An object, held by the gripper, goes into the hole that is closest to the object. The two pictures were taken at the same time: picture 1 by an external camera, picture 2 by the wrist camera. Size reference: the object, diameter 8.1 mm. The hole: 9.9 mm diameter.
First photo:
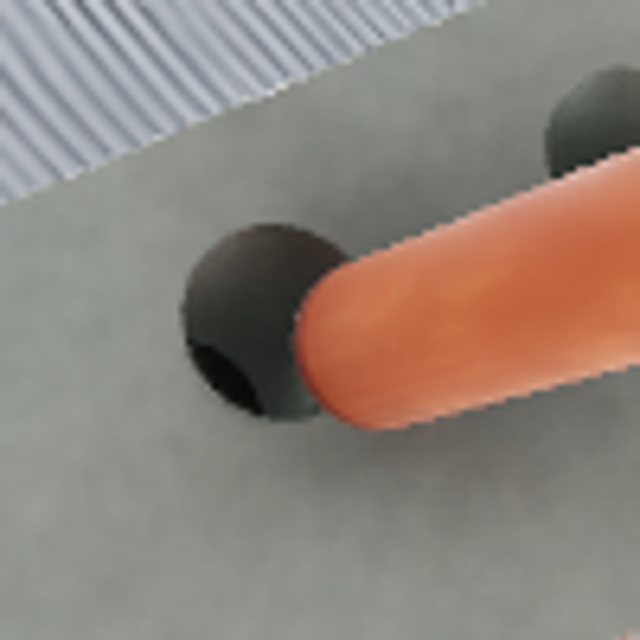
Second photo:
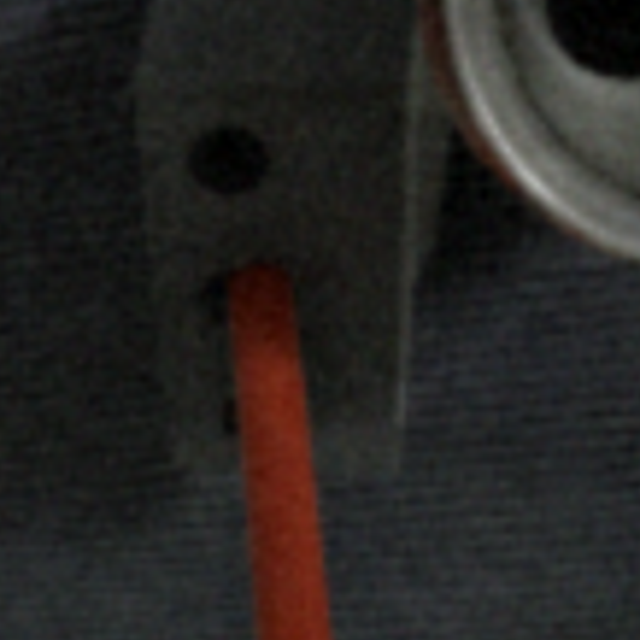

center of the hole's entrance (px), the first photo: [280, 321]
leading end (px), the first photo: [367, 347]
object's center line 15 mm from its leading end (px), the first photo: [497, 304]
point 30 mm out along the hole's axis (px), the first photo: [491, 108]
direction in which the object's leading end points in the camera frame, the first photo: [-0.38, 0.21, 0.90]
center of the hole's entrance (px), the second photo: [237, 298]
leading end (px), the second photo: [259, 283]
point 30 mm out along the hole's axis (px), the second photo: [211, 466]
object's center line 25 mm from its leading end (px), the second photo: [272, 421]
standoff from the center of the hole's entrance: 0.7 mm
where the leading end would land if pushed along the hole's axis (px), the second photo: [259, 280]
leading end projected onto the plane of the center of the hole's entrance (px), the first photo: [363, 351]

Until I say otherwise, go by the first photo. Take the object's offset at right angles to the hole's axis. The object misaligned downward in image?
Yes

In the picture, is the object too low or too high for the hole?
It's too low in the picture.

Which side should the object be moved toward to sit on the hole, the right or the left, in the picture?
left

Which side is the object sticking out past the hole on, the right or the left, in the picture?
right

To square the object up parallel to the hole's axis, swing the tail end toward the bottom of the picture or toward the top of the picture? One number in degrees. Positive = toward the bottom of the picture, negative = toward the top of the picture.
-8.1

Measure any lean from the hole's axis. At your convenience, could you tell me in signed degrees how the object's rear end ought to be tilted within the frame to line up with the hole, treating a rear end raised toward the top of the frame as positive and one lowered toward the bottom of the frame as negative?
+8.1°

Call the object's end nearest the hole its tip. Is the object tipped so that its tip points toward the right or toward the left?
Its tip points toward the left.
